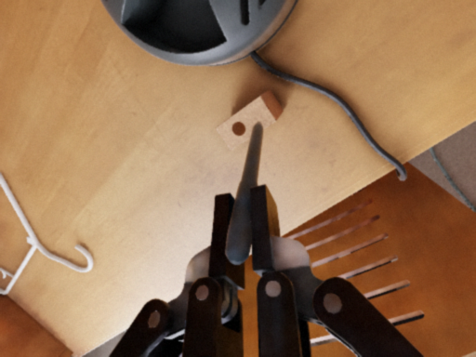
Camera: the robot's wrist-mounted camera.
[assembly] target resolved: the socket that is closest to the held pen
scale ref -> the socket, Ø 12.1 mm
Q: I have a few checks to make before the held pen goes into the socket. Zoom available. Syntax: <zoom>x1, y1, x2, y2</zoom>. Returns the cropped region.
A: <zoom>210, 70, 320, 180</zoom>
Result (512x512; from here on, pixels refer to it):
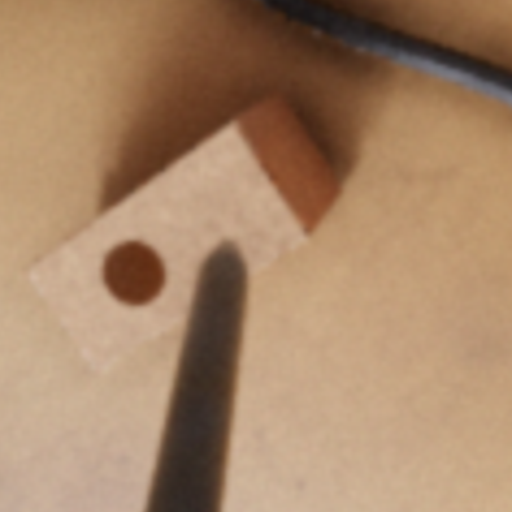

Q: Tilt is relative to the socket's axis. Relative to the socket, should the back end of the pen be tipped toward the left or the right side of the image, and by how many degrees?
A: Toward the left side, 8.8 degrees

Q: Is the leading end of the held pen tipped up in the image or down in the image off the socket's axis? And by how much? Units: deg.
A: up, 7.0°

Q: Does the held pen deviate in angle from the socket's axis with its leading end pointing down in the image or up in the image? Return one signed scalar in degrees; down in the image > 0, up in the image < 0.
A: -7.0

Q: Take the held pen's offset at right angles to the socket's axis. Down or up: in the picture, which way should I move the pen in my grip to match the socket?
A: down

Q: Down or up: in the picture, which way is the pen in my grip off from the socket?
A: up

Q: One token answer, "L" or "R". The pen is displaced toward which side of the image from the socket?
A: R

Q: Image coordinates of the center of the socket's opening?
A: (133, 273)

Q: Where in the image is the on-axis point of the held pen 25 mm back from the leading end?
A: (219, 300)

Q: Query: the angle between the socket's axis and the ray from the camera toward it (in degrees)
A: 21.4°

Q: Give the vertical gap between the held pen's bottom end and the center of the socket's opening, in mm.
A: 8.9 mm

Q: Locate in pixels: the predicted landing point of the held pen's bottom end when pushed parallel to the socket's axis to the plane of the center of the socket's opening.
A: (239, 232)
